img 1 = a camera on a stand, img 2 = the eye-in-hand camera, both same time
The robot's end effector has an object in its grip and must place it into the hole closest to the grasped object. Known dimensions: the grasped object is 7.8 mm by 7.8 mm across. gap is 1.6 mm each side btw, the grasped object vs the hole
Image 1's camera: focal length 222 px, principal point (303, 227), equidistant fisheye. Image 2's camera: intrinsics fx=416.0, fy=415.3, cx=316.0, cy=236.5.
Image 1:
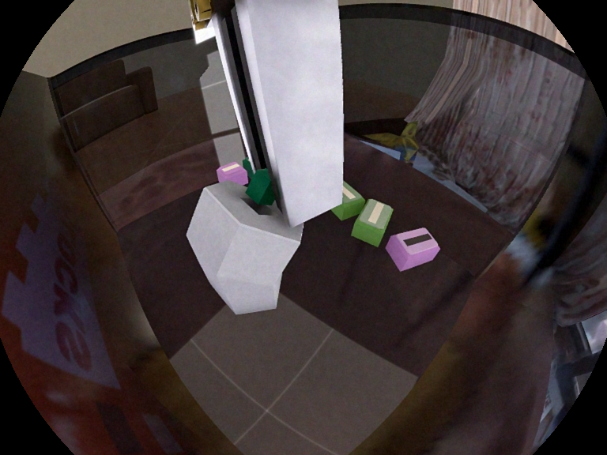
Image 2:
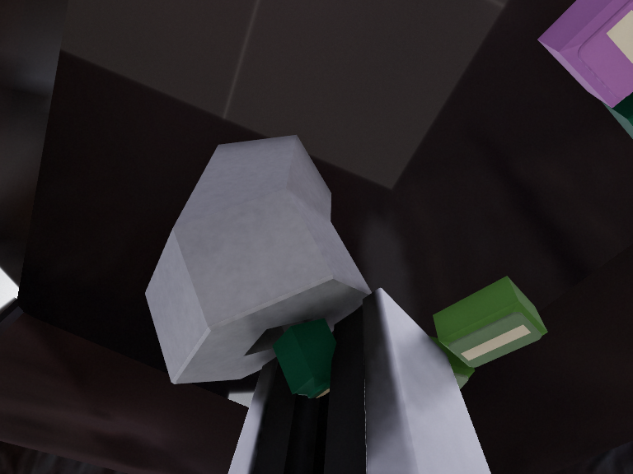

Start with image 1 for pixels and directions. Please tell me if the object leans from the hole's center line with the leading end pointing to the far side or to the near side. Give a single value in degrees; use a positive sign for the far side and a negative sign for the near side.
+0.5
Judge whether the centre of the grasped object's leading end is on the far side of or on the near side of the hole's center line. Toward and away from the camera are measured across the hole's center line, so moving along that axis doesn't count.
far side
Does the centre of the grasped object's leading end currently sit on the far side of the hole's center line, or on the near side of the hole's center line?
far side
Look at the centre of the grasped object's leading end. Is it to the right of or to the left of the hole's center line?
left
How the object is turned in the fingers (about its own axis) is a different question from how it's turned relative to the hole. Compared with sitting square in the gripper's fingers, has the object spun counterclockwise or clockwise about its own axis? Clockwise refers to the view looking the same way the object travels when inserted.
counterclockwise
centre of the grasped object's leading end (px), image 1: (258, 199)
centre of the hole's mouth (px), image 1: (259, 206)
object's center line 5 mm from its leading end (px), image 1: (264, 187)
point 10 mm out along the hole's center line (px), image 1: (272, 182)
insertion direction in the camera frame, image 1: [-0.50, 0.81, 0.29]
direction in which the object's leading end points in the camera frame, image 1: [-0.50, 0.81, 0.30]
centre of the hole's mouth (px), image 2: (279, 337)
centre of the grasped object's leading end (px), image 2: (298, 331)
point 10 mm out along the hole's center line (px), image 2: (300, 386)
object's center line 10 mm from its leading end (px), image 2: (321, 382)
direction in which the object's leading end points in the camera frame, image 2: [-0.42, -0.79, 0.44]
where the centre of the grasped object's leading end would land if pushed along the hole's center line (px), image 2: (295, 326)
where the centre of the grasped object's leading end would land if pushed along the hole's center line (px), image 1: (257, 201)
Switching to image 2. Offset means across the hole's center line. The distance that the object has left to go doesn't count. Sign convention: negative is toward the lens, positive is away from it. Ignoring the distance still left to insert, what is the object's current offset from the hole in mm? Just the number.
-1.6
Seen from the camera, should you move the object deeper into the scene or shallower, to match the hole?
Deeper
